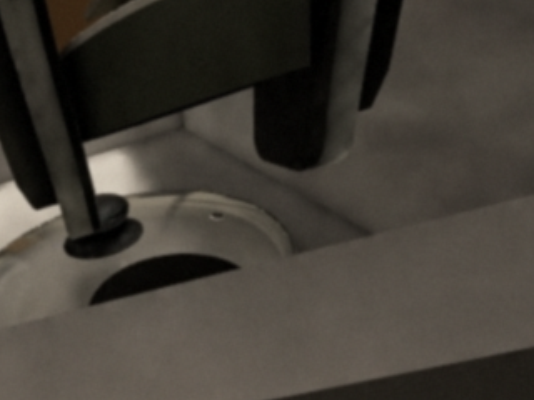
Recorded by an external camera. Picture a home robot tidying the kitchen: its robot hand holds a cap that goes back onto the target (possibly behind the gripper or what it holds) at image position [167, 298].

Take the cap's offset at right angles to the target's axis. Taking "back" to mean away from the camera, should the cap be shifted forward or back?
forward
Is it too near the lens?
No
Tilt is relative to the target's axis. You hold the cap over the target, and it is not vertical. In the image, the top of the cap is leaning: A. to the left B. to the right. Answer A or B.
A
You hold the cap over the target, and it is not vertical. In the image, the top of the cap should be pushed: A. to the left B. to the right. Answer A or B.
B
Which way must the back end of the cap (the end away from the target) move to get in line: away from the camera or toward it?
Toward it
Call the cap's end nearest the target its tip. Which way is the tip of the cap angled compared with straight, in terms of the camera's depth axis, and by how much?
Toward the camera, 12°
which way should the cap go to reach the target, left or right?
left
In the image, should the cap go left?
Yes
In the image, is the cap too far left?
No
